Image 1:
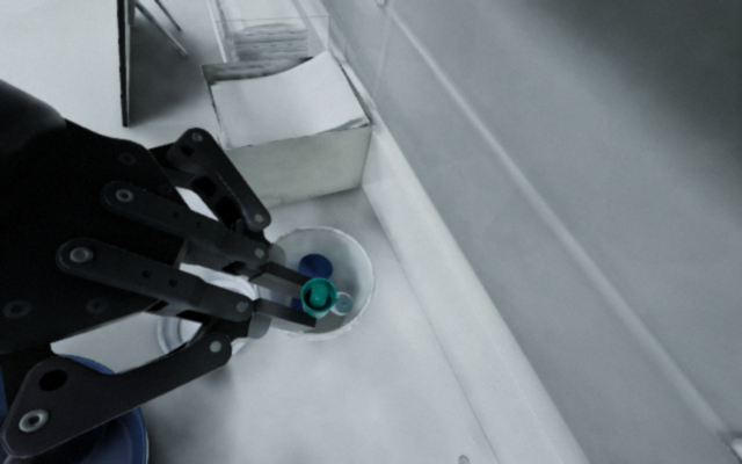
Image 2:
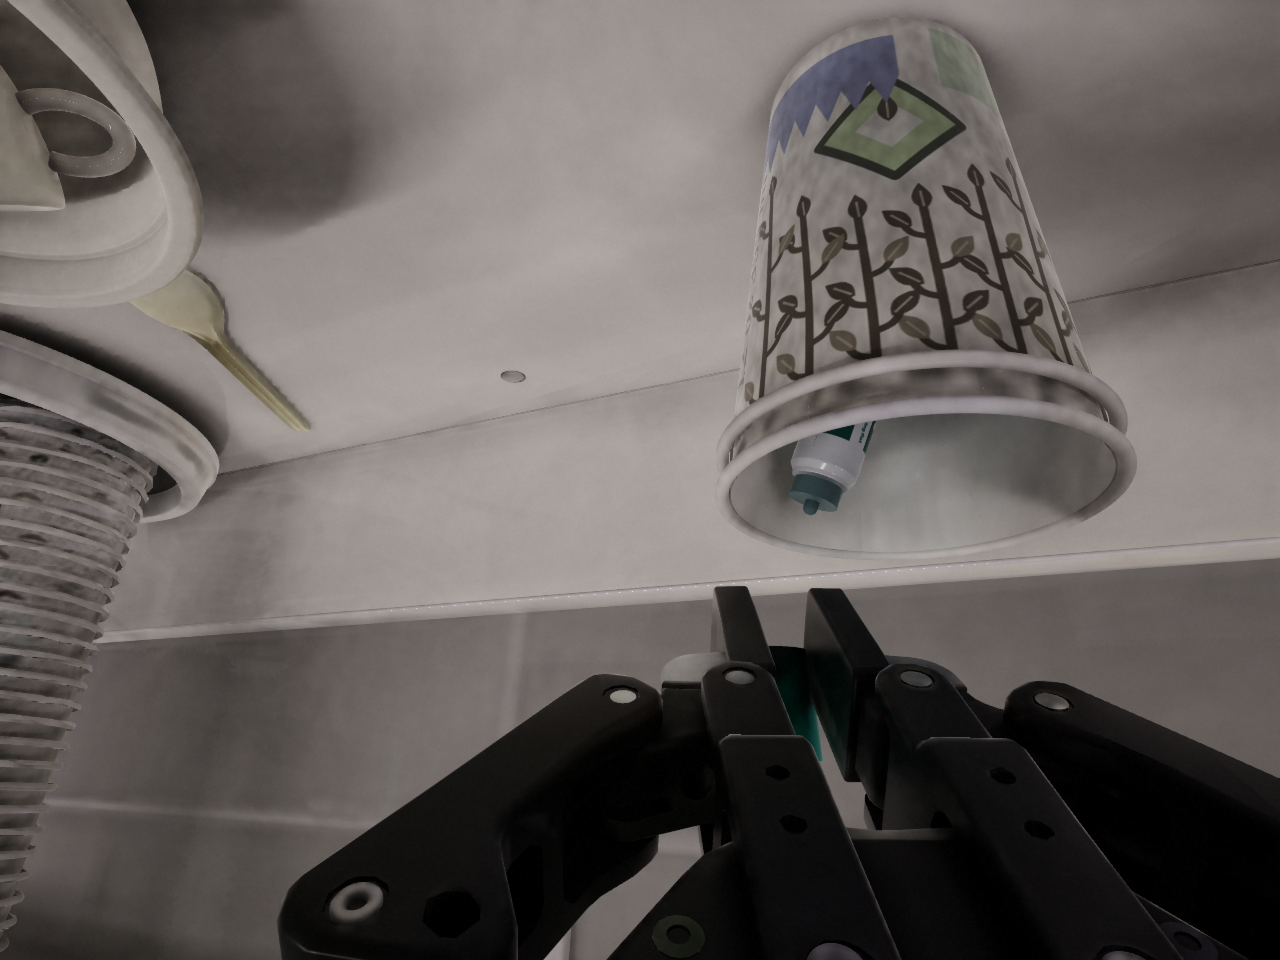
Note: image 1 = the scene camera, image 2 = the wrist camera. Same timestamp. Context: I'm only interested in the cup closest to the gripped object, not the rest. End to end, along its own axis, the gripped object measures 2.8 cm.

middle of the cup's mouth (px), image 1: (316, 276)
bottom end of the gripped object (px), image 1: (316, 306)
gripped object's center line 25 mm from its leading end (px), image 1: (319, 293)
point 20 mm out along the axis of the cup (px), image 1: (316, 266)
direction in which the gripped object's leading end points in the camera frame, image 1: [-0.24, 0.49, 0.84]
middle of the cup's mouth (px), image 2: (909, 501)
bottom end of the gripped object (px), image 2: (773, 650)
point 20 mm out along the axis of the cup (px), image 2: (917, 585)
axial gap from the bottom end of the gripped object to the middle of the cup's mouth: 35.1 mm
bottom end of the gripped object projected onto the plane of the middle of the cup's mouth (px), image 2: (771, 501)
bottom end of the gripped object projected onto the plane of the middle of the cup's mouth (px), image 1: (316, 318)
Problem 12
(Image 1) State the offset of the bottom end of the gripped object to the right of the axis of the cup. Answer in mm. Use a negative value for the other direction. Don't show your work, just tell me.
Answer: -0.7
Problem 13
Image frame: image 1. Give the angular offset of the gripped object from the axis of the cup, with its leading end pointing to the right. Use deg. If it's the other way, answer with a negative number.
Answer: -5
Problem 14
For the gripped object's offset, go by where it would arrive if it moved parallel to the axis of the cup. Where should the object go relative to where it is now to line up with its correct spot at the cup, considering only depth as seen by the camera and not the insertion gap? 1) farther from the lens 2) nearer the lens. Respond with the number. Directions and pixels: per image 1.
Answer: 1
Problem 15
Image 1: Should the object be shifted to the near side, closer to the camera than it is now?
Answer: No
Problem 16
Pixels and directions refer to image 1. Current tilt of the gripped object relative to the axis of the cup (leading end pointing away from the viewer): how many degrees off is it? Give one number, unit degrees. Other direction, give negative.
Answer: -1
